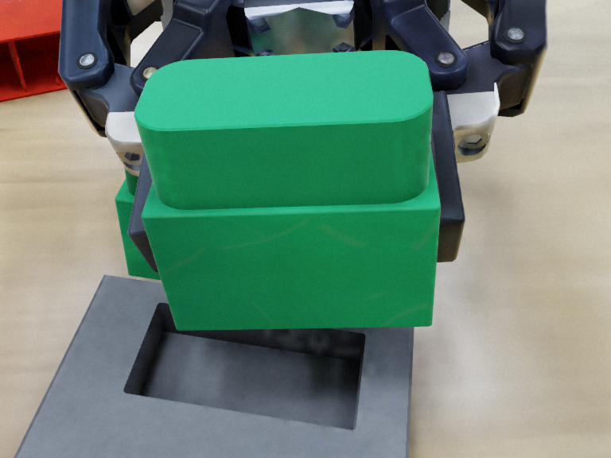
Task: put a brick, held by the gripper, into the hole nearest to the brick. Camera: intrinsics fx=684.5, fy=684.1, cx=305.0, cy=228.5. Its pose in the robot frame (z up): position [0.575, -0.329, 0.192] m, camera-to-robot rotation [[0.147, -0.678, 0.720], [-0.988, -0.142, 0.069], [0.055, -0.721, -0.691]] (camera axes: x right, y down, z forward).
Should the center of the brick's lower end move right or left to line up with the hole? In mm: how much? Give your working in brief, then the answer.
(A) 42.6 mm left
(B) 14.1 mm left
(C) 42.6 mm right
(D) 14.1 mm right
Lower end at (304, 282), hole at (250, 361)
Gap along the axis ≈ 32.1 mm
Pushed straight in, it lands at (298, 355)
Its miss has a component of 48.5 px right
Scale that way ≈ 3.43 px/mm
Offset = 48.5 / 3.43 = 14.1 mm
=> B
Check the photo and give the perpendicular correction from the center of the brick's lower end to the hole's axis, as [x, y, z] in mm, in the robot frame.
[-4.9, 13.6, 0.0]
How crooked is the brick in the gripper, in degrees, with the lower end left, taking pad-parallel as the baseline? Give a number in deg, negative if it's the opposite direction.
1
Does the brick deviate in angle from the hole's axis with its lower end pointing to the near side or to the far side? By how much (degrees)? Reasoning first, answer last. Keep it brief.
If it were straight, the brick would be seen about 42° from end-on
It's seen about 44° from end-on
Its tail end leans 44 - 42 = 2° to the far side, so its lower end points to the near side
=> Near side, 2°
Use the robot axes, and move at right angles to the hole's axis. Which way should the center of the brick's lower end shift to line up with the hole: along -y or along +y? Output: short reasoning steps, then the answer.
Move right ≈ -14.1 mm, along [0.15, -0.99, 0.00]
Move to the far side ≈ -2.8 mm, along [0.99, 0.15, 0.00]
y: -14.1 × -0.99 + -2.8 × 0.15 = 13.5 mm
=> +y
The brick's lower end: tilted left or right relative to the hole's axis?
Right
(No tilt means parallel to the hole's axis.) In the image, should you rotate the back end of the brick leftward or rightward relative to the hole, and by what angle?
Rightward, 8°
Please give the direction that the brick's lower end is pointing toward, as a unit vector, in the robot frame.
[-0.01, -0.14, -0.99]
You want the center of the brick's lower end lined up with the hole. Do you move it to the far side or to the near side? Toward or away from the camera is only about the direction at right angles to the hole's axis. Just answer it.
Near side
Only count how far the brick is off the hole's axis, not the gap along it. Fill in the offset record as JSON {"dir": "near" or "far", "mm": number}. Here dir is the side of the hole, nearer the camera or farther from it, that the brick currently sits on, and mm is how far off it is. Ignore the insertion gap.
{"dir": "far", "mm": 2.8}
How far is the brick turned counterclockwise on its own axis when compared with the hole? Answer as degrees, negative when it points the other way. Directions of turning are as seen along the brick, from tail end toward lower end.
6
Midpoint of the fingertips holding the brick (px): (299, 265)
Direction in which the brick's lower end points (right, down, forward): [0.08, 0.74, 0.67]
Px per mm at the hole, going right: 3.5
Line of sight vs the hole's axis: 35°
